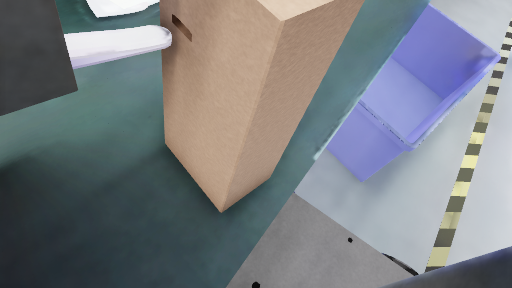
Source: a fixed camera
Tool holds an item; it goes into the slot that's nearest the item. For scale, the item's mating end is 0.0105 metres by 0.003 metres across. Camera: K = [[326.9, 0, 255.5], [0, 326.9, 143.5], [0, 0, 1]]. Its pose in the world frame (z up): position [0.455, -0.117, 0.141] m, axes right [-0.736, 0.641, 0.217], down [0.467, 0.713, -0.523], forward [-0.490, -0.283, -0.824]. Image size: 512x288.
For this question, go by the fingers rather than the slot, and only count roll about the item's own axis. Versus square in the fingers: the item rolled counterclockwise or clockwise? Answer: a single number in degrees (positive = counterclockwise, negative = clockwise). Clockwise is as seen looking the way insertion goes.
2
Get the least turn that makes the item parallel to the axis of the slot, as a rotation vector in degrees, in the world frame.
[0, 11, 0]
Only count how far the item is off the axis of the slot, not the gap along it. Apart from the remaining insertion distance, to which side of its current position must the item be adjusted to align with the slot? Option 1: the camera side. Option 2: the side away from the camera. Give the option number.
1
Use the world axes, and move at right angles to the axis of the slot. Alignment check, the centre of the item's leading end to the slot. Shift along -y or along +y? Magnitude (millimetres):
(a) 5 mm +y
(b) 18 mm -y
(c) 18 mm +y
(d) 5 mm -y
a
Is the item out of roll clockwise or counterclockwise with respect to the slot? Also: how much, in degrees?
Counterclockwise, 2°
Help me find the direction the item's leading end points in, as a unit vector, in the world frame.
[-0.98, 0.00, -0.19]
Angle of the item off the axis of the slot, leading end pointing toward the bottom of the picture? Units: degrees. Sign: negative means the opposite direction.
8
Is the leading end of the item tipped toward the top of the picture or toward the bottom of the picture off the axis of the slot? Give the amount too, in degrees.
Down, 8°
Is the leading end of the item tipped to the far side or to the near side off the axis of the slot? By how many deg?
Far side, 8°
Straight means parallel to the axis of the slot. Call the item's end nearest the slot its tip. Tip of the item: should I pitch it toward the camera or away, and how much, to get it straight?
Toward, 8°
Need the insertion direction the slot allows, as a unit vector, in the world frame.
[-1.00, 0.00, 0.00]
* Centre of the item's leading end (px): [168, 33]
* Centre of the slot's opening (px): [181, 27]
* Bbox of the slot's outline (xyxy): [171, 14, 191, 41]
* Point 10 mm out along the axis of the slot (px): [154, 36]
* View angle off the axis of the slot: 63°
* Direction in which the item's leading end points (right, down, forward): [0.68, -0.36, 0.64]
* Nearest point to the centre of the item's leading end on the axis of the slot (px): [177, 28]
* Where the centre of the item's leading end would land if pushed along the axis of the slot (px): [172, 32]
